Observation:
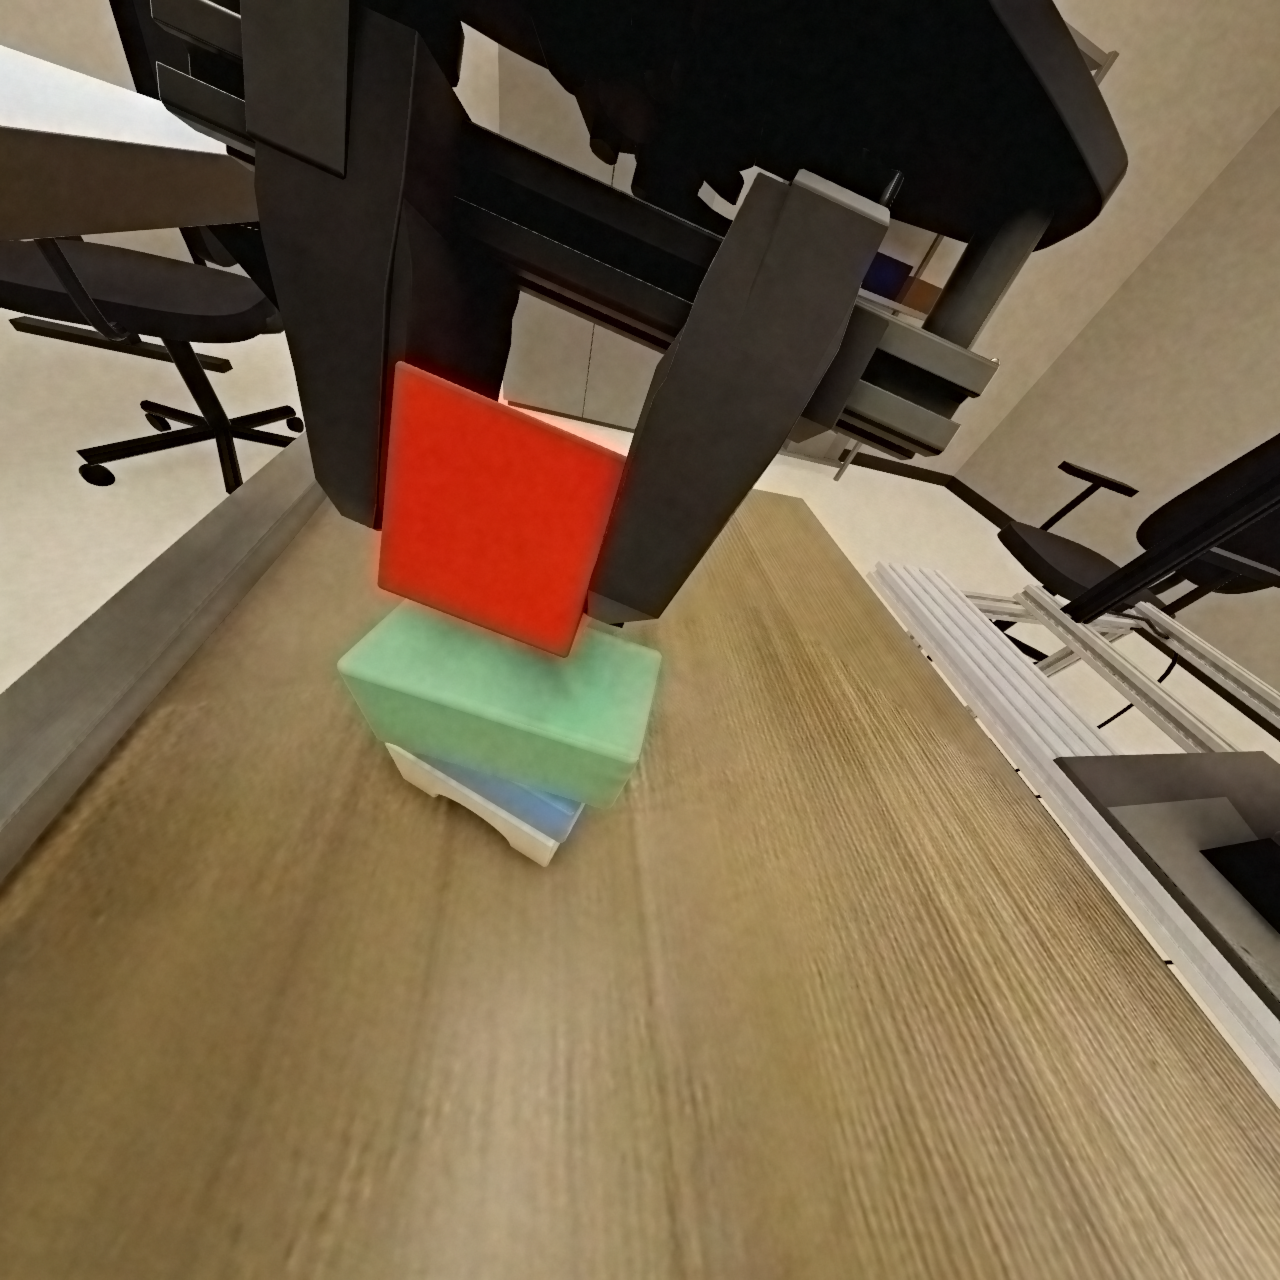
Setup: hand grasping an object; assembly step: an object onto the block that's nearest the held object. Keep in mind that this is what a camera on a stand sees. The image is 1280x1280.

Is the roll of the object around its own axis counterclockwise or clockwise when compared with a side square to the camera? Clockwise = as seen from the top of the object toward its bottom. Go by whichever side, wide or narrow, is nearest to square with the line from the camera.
clockwise
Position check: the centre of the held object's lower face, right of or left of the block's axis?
left
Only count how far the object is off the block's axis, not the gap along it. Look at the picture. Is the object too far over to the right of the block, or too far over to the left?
left
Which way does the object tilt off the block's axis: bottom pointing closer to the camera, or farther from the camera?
closer
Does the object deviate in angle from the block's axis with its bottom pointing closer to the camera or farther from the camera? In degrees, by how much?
closer, 19.3°
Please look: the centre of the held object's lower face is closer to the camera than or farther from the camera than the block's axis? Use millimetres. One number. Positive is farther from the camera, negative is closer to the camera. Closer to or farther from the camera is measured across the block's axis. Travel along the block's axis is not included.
+1.9
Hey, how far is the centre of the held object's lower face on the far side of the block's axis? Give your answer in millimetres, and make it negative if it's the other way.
+1.9
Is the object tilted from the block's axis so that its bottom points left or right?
left
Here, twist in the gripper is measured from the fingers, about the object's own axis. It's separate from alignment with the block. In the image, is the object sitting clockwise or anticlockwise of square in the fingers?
anticlockwise
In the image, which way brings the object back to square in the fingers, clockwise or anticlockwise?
clockwise
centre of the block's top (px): (521, 655)
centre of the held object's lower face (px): (511, 597)
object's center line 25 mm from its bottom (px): (547, 452)
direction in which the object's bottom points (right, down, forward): [-0.36, 0.84, 0.40]
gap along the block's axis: 14.8 mm
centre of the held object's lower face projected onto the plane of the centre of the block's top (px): (511, 648)
